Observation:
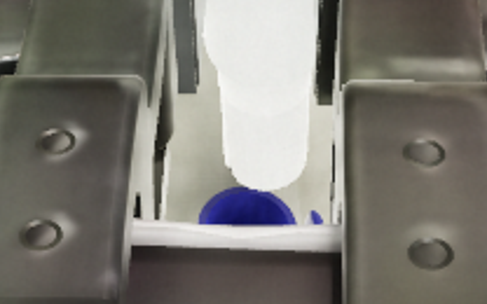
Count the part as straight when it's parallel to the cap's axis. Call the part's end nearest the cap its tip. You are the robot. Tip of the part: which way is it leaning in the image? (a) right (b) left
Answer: a
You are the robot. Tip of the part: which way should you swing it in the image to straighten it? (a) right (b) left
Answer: b
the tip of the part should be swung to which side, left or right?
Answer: left
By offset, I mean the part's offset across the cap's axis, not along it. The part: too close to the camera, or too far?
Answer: Too far
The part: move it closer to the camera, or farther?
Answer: Closer
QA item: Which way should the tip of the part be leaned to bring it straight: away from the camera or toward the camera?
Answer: The tip should be leaned 3° toward the camera.
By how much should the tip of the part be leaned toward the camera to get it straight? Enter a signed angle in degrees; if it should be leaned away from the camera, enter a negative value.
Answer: 3°
